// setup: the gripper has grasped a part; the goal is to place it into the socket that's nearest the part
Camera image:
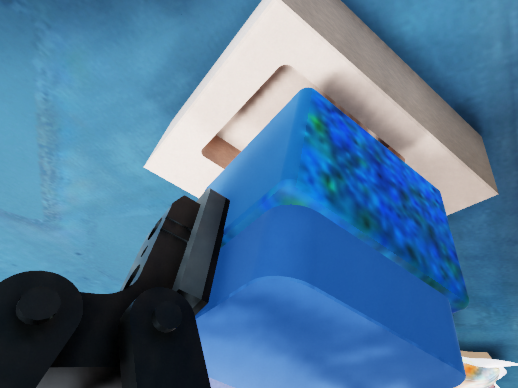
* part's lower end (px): (316, 192)
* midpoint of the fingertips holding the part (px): (294, 267)
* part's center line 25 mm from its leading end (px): (311, 247)
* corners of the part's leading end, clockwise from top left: (306, 82), (444, 194), (323, 264), (202, 191)
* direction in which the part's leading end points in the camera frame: [0.12, -0.65, 0.75]
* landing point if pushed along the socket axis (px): (322, 151)
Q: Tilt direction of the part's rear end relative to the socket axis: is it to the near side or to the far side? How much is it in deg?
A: 6.3 degrees to the near side
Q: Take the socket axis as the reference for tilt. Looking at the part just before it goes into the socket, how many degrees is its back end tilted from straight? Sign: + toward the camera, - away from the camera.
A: +6.3°
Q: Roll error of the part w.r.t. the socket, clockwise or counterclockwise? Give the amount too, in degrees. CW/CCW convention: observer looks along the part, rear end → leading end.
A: 1.0 degrees counterclockwise
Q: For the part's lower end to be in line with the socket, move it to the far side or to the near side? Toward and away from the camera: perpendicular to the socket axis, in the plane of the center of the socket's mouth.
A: far side
